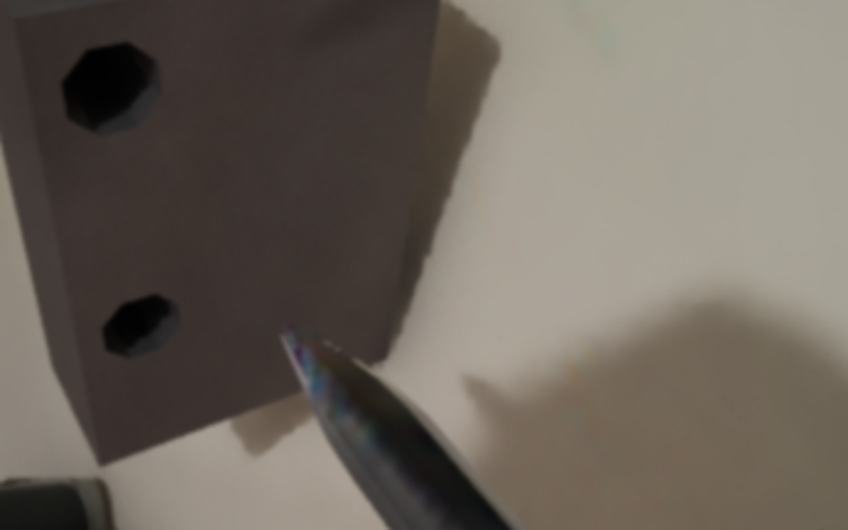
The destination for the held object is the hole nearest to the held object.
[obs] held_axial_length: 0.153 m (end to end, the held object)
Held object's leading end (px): [286, 328]
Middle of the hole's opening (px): [113, 90]
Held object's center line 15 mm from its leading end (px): [372, 426]
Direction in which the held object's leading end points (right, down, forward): [-0.53, -0.55, 0.65]
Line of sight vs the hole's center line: 35.5 deg
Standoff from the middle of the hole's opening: 38.3 mm
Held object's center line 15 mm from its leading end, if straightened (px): [369, 445]
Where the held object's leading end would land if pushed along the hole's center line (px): [133, 110]
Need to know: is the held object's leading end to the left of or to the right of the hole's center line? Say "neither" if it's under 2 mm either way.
neither
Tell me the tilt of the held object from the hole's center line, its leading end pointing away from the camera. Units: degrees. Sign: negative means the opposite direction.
7.4
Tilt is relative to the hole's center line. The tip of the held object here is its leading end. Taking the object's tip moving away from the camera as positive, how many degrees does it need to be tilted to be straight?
-7.4°
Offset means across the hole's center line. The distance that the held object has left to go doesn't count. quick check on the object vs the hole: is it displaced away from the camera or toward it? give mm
away from the camera, 3.6 mm
